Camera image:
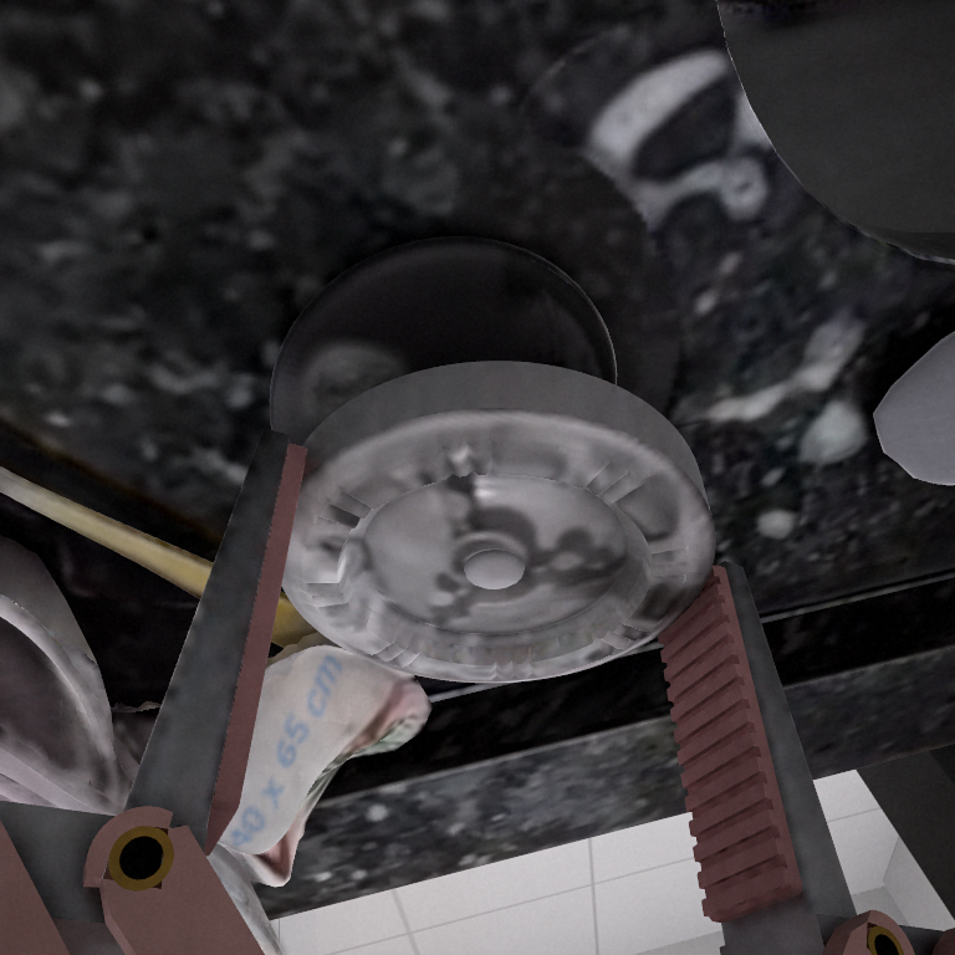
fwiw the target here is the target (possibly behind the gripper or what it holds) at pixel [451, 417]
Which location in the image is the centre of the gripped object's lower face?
(493, 522)
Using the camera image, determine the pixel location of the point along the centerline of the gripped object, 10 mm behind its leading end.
(494, 565)
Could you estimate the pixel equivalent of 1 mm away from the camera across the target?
4.2
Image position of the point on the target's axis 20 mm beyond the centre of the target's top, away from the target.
(470, 475)
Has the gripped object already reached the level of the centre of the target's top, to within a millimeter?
no
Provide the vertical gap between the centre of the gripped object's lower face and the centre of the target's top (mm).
19.7
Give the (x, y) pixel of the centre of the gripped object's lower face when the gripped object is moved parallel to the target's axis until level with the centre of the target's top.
(472, 463)
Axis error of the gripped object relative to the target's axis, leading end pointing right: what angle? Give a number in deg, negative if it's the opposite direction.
13
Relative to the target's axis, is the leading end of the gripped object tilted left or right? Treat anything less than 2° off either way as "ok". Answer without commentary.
right
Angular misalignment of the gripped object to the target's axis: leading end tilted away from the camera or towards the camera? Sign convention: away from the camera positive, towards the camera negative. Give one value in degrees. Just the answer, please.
-7
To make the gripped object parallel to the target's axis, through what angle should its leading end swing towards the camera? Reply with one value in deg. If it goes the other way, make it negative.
-7
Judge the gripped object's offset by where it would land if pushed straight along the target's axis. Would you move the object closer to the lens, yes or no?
Yes
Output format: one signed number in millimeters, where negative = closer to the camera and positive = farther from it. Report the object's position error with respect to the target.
12.6
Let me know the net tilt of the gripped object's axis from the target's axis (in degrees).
15
